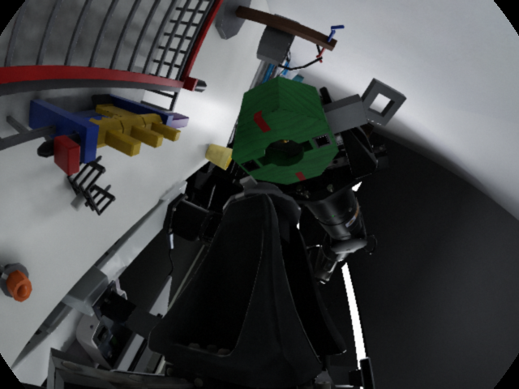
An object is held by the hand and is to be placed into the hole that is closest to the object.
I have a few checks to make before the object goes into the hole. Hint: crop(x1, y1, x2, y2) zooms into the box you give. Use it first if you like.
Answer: crop(180, 90, 350, 260)
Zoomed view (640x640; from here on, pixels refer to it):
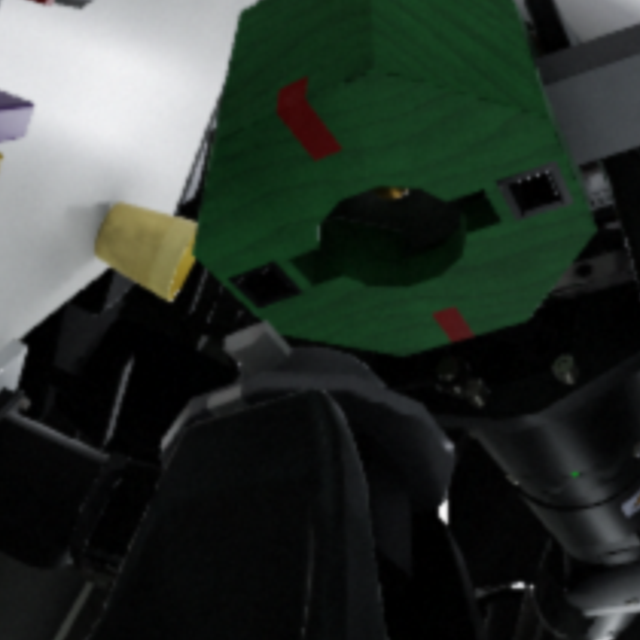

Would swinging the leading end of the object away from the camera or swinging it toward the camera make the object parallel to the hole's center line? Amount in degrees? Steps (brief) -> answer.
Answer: Leading end at [310, 393]
10 mm back along its center line: [308, 447]
If it were straight, that would be at [307, 451]
The difference has a component of 4.3 px toward the camera
At about 3.22 px/mm, that's 4.3 / 3.22 = 1.3 mm
Its rear end leans asin(1.3 / 10) = 7° that way, so its leading end points away from the camera
Final answer: toward, 7 degrees

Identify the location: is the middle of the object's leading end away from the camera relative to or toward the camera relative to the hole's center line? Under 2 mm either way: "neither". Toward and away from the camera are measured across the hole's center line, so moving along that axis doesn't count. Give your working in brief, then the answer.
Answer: Leading end at [310, 393], hole at [393, 240]
Gap along the axis ≈ 30.2 mm
Pushed straight in, it lands at [317, 245]
Its miss has a component of 5.6 px away from the camera
Scale that way ≈ 3.91 px/mm
Offset = 5.6 / 3.91 = 1.4 mm
Final answer: neither

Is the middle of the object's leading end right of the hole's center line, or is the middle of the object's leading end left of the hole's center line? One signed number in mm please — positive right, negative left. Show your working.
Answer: Leading end at [310, 393], hole at [393, 240]
Gap along the axis ≈ 30.2 mm
Pushed straight in, it lands at [317, 245]
Its miss has a component of 76.5 px left
Scale that way ≈ 5.8 px/mm
Offset = 76.5 / 5.8 = 13.2 mm
Final answer: -13.2
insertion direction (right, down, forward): [0.05, -0.85, 0.52]
